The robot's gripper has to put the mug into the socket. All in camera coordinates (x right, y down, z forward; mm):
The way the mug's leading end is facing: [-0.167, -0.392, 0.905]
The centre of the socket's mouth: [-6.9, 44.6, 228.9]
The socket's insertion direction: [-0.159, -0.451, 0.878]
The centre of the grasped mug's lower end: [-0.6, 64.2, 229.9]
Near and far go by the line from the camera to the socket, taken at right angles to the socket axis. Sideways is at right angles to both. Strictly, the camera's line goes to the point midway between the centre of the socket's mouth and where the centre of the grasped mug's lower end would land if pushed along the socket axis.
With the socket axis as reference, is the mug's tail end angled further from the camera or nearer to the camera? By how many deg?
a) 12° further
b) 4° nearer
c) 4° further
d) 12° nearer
b

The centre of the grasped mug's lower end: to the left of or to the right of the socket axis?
right

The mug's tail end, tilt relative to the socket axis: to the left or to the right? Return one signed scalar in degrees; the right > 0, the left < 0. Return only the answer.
1

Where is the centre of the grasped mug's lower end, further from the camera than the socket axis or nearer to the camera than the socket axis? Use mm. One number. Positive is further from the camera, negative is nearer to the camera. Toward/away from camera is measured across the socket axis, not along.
18
